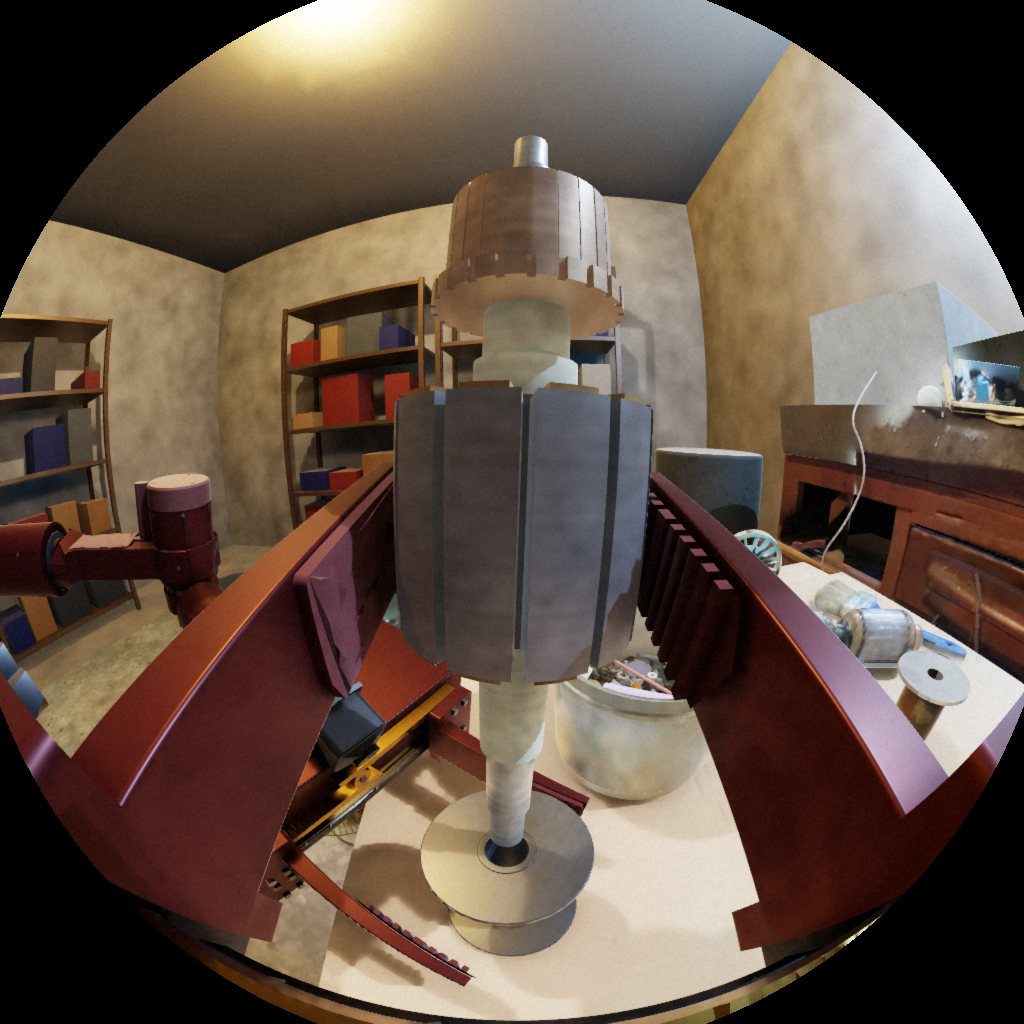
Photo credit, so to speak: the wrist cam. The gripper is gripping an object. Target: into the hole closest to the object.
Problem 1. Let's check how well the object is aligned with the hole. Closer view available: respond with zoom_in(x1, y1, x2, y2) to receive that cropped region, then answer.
zoom_in(440, 760, 570, 890)
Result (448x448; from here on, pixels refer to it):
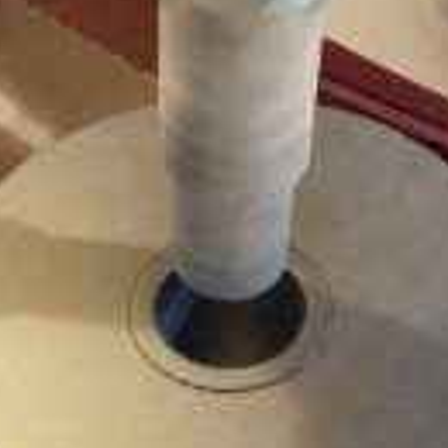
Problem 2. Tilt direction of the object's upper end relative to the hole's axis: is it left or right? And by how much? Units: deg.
Right, 4°
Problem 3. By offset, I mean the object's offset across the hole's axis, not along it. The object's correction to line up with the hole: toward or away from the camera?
Toward
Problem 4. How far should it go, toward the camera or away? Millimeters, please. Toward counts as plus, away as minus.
+2.0 mm
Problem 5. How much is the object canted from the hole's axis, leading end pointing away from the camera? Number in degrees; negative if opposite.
-3
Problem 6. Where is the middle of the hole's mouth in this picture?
(229, 307)
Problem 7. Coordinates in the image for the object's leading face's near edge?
(233, 305)
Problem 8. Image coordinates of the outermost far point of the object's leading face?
(225, 220)
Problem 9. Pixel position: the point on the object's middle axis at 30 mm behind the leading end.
(238, 71)
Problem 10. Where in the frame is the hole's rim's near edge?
(235, 367)
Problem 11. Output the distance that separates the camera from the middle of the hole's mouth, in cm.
13.6 cm
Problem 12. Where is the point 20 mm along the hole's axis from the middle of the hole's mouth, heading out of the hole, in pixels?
(220, 210)
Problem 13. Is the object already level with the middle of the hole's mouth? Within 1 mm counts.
No
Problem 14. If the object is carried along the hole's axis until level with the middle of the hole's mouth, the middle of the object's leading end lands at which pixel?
(231, 289)
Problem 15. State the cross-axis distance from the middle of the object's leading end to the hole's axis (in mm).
2.1 mm
